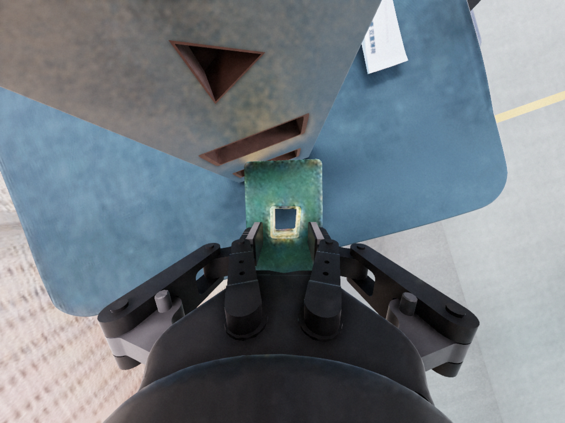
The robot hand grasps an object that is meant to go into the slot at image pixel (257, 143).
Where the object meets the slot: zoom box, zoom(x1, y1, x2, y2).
zoom(100, 70, 360, 330)
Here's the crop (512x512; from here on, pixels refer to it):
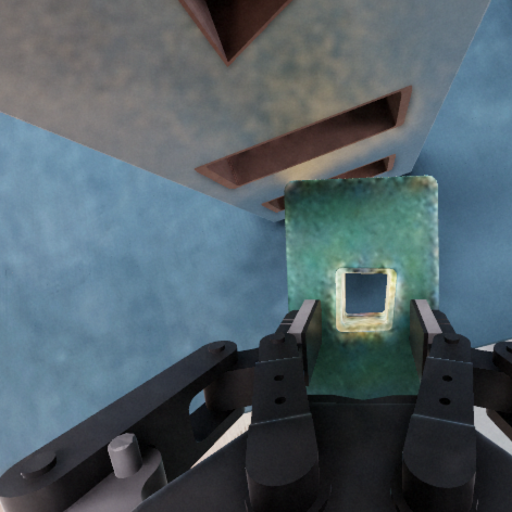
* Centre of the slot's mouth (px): (309, 144)
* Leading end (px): (361, 181)
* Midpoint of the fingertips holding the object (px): (365, 323)
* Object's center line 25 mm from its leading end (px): (362, 233)
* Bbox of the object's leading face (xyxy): [286, 174, 435, 186]
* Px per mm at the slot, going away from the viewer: 1.0
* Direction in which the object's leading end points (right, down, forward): [-0.02, -0.99, -0.14]
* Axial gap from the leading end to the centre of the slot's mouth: 12.5 mm
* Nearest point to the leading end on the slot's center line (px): (320, 175)
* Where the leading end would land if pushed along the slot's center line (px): (352, 156)
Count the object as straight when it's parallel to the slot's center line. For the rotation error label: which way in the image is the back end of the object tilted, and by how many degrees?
Left, 19°
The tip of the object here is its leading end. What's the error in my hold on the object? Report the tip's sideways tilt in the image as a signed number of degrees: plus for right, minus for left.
19°
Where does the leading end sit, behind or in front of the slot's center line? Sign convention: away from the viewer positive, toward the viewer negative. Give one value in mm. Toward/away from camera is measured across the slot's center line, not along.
33.2
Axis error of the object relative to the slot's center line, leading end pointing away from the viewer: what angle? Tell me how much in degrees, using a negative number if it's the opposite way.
-5
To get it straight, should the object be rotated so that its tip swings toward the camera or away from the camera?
Away from the camera
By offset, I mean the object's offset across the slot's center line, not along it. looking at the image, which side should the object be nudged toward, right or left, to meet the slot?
left
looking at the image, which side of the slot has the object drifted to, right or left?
right
